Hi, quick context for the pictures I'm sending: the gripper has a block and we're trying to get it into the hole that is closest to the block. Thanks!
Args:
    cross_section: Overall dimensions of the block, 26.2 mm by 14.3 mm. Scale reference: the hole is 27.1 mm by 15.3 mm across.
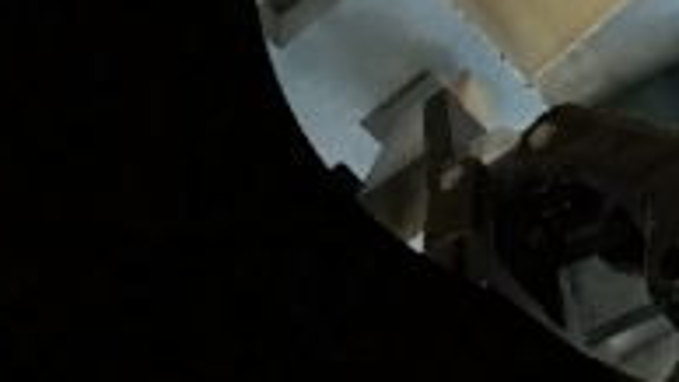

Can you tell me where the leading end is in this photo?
[447, 110]
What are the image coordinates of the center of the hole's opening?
[407, 110]
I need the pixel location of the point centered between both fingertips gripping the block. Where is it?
[409, 161]
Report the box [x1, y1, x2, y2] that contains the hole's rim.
[357, 67, 456, 152]
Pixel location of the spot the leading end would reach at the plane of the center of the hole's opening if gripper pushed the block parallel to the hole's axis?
[444, 103]
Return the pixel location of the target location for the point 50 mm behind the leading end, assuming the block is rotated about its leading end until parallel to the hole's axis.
[485, 219]
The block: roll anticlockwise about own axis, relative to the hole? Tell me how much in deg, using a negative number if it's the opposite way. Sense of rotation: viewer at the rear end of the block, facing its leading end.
-3
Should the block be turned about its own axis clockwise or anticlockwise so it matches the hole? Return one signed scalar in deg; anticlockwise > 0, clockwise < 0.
3
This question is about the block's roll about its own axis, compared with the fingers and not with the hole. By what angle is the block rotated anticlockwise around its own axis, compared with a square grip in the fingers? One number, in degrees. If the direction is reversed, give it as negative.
-1
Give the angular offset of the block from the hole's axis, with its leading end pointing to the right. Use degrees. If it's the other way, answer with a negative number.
11
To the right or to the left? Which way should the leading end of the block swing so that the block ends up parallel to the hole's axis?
left
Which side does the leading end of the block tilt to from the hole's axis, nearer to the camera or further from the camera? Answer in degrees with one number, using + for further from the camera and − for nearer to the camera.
22
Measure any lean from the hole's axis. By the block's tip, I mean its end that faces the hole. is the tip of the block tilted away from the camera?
yes
